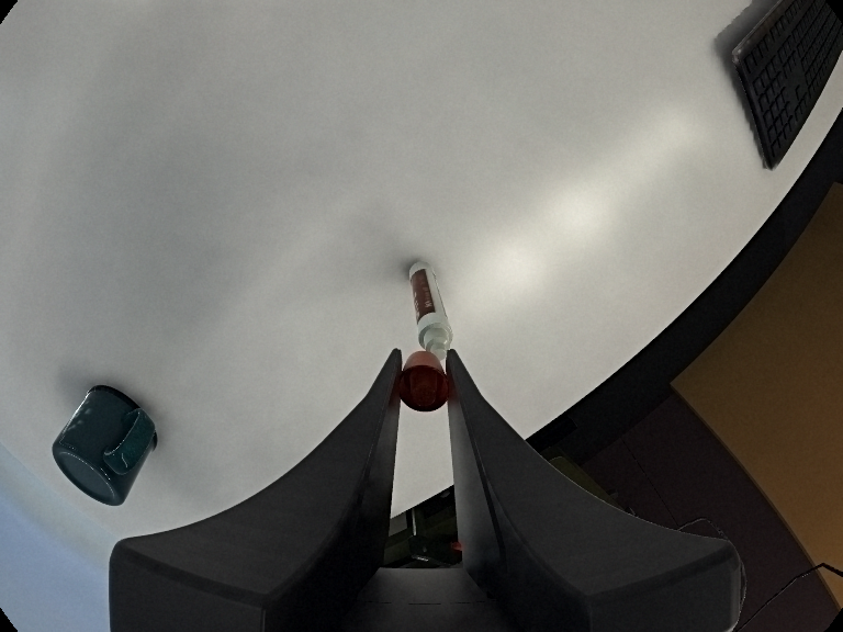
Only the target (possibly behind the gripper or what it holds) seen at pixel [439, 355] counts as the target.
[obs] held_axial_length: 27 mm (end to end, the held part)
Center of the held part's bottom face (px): (423,367)
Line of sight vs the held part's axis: 23 degrees
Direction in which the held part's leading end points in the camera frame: [0.06, -0.25, 0.97]
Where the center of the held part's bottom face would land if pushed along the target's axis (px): (419,347)
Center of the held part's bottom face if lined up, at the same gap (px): (445,374)
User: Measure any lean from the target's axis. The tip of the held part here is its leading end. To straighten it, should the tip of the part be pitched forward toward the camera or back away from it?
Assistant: The tip should be pitched forward toward the camera.
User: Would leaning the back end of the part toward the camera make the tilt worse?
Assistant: Yes
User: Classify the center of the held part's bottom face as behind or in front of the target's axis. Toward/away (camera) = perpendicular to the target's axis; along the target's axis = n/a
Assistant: In front
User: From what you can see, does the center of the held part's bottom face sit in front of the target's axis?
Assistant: Yes
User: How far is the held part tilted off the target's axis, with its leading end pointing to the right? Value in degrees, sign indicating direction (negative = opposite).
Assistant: +7
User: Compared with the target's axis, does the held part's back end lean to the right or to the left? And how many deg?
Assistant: Left, 7 degrees
